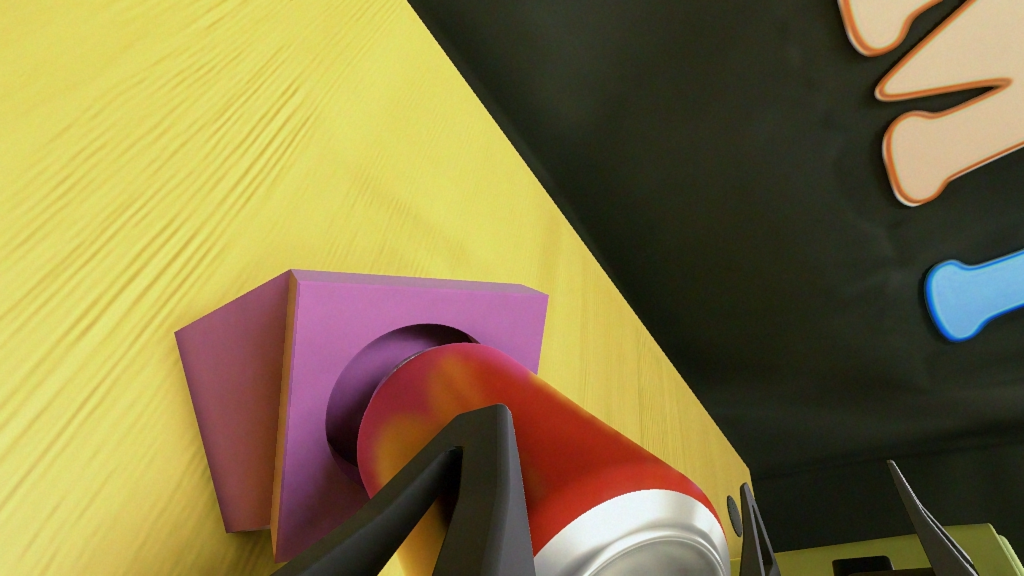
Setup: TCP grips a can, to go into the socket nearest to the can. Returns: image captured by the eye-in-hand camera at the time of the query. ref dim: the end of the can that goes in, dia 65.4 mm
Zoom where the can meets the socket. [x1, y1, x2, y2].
[210, 140, 630, 560]
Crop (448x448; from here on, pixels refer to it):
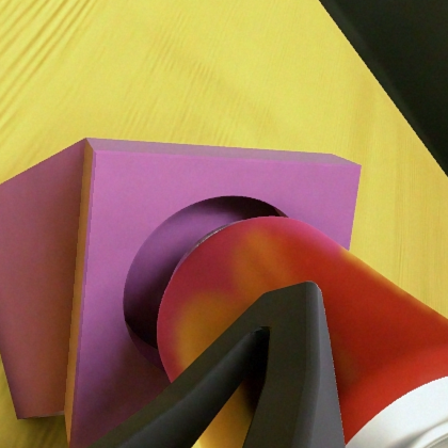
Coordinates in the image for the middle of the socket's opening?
(224, 289)
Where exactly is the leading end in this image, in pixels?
(243, 293)
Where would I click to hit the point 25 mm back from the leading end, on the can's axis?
(269, 324)
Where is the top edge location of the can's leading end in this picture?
(241, 219)
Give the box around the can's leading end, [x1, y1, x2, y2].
[164, 218, 313, 366]
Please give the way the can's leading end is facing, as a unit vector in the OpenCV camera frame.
[-0.44, -0.19, 0.88]
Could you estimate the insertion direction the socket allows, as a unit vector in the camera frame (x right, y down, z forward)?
[-0.45, -0.19, 0.88]
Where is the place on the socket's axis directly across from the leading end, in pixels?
(226, 292)
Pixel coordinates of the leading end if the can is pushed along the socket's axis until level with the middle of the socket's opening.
(241, 290)
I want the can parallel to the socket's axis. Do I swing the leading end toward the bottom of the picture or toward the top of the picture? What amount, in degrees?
0.2° down
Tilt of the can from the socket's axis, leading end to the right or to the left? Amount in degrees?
0.1° right
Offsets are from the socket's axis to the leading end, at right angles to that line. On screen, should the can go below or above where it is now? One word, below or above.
above
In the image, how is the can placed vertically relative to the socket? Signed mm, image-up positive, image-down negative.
-1.7 mm
